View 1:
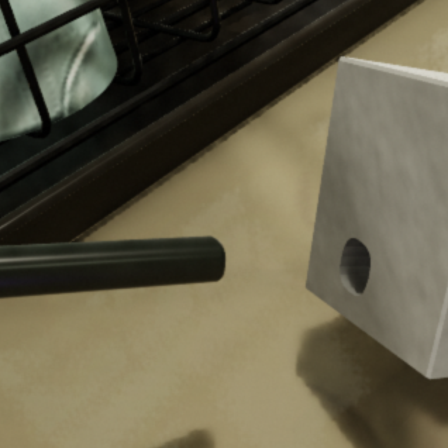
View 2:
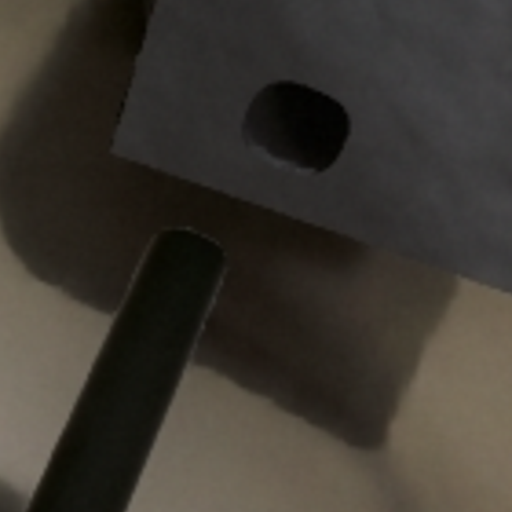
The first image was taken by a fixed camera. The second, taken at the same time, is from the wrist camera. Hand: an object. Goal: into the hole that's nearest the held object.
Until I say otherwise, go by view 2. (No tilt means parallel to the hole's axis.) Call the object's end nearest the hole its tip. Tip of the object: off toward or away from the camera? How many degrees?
Toward, 3°

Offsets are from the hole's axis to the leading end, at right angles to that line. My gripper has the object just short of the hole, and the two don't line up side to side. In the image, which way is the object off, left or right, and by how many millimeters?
Left, 4 mm

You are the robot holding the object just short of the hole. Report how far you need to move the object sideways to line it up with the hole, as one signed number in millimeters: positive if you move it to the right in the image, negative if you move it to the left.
+4 mm

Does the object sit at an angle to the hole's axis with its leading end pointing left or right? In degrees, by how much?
1 deg left

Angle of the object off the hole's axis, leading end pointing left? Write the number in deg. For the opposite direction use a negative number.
1
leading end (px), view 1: [220, 258]
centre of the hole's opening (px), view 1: [354, 267]
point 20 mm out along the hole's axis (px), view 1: [261, 268]
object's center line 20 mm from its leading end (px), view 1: [108, 265]
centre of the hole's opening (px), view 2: [295, 128]
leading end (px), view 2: [188, 254]
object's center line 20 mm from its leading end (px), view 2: [128, 391]
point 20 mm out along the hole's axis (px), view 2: [246, 236]
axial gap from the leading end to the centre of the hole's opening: 26 mm
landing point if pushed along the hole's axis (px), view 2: [256, 111]
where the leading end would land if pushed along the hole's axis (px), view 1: [344, 257]
